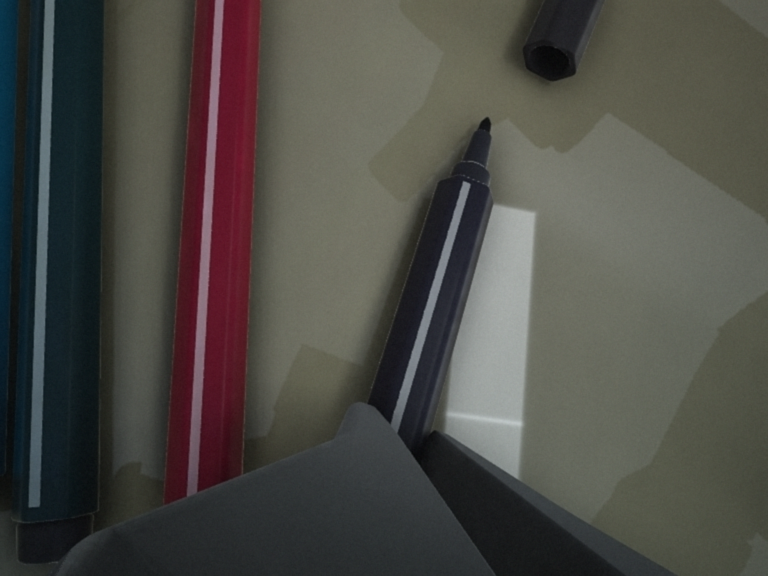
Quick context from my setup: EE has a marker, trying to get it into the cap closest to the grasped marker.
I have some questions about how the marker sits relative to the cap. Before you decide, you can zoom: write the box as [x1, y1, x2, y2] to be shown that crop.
[350, 0, 660, 310]
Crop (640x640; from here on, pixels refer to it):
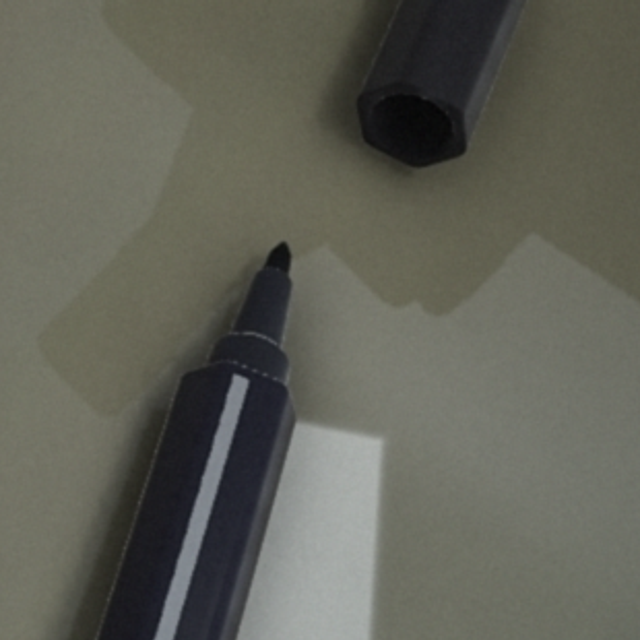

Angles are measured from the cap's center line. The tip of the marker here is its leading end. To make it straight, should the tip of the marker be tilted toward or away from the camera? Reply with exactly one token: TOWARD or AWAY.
TOWARD

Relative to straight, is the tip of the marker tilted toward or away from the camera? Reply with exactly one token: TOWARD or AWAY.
AWAY

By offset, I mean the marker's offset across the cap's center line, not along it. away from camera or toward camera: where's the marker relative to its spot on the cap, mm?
away from camera, 2.0 mm

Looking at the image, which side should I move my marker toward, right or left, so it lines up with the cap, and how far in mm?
Right, 6.6 mm

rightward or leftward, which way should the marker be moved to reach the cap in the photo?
rightward
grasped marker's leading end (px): (284, 242)
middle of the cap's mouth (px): (410, 127)
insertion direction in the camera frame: [0.40, -0.87, 0.29]
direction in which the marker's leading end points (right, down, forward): [0.29, -0.88, 0.38]
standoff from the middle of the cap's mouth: 15.5 mm
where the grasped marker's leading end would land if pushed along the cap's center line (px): (340, 115)
